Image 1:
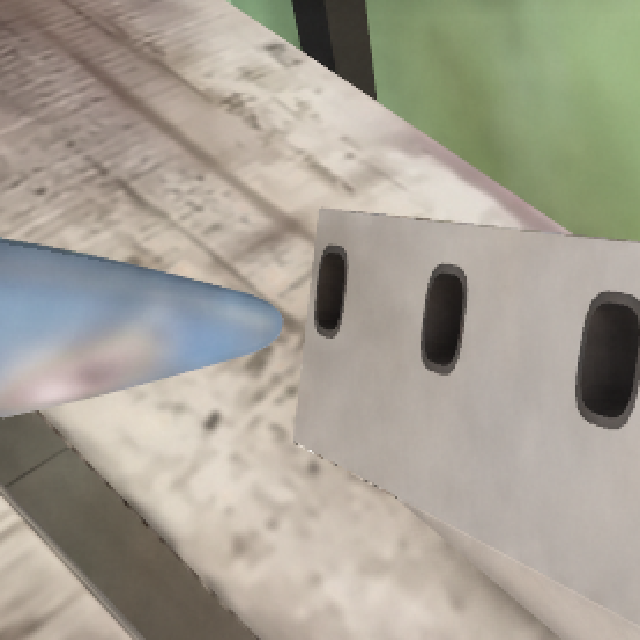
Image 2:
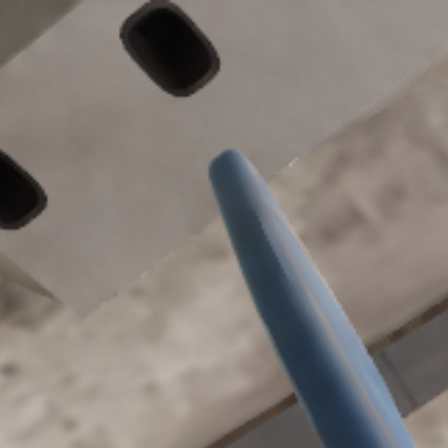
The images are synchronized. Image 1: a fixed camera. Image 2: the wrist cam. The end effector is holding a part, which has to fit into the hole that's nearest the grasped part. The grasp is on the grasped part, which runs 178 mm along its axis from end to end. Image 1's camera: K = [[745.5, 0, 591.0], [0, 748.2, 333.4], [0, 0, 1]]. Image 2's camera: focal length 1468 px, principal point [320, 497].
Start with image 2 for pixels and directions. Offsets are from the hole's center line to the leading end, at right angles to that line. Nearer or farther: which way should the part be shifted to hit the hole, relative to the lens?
Nearer

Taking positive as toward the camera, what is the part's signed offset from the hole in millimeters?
-1.6 mm

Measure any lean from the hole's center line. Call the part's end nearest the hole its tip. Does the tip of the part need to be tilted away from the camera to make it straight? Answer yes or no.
yes

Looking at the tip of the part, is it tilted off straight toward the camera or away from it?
Toward

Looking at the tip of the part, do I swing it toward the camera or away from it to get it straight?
Away
